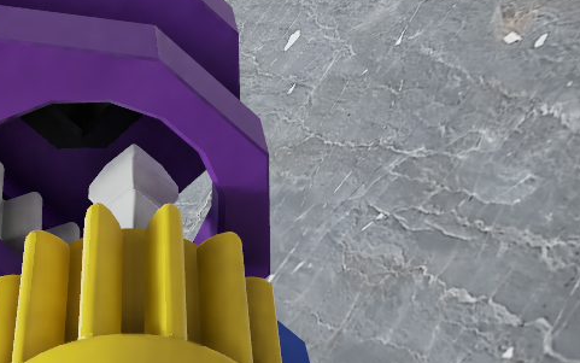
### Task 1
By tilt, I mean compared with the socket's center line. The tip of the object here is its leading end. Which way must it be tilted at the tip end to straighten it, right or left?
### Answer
left

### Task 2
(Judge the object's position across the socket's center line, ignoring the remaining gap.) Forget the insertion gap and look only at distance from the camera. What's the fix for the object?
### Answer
Move it away from the camera.

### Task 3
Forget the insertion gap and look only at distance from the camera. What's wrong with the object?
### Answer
Too close to the camera.

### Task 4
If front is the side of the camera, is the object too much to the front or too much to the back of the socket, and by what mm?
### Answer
Too much to the front, 2 mm.

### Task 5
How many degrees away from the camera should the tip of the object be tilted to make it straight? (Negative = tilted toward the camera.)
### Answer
5.3°

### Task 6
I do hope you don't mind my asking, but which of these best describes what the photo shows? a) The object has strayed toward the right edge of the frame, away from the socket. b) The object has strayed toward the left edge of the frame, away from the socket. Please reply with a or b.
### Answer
a
